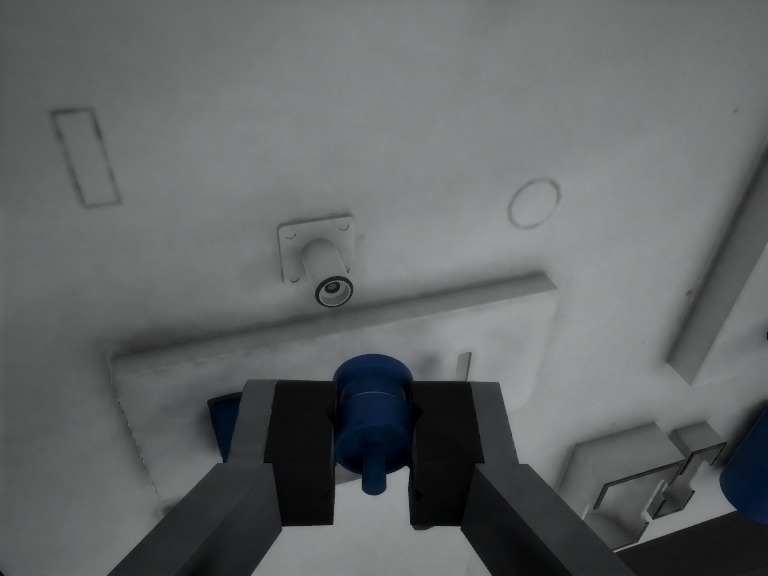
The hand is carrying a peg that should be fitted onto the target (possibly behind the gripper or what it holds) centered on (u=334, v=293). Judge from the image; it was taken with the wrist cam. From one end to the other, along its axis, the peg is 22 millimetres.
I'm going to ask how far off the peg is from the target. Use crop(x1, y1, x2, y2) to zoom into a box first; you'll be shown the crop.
crop(220, 220, 530, 530)
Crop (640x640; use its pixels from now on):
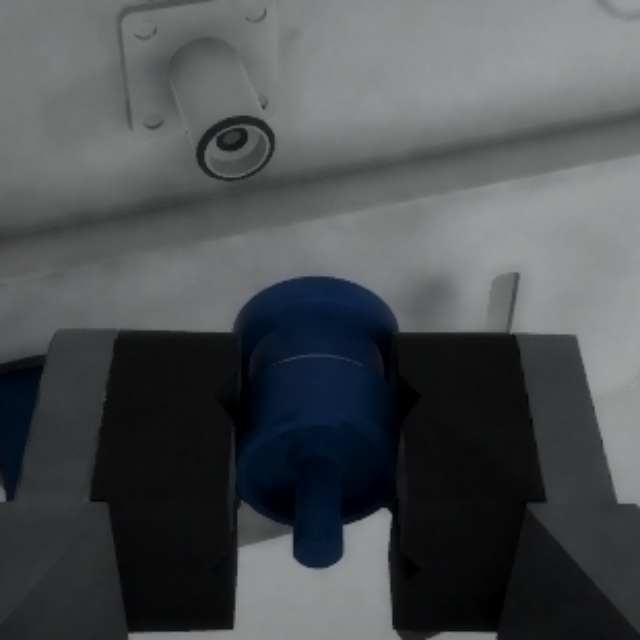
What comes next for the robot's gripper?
Tilt the peg's rear end 15° to the right and 9° away from the viewer, pivoting on its leading end. Then push it straight on.
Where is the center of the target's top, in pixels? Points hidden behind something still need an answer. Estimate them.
(237, 151)
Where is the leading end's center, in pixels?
(315, 335)
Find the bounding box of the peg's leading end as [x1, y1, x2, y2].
[231, 271, 399, 394]
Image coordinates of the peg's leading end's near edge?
(294, 273)
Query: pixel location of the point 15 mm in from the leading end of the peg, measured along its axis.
(316, 473)
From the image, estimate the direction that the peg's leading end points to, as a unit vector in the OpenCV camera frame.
[-0.02, -0.57, 0.82]
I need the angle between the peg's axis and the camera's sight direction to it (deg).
44
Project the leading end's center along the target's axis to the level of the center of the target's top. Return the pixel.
(240, 151)
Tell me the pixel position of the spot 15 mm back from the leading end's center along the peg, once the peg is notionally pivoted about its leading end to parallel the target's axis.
(372, 475)
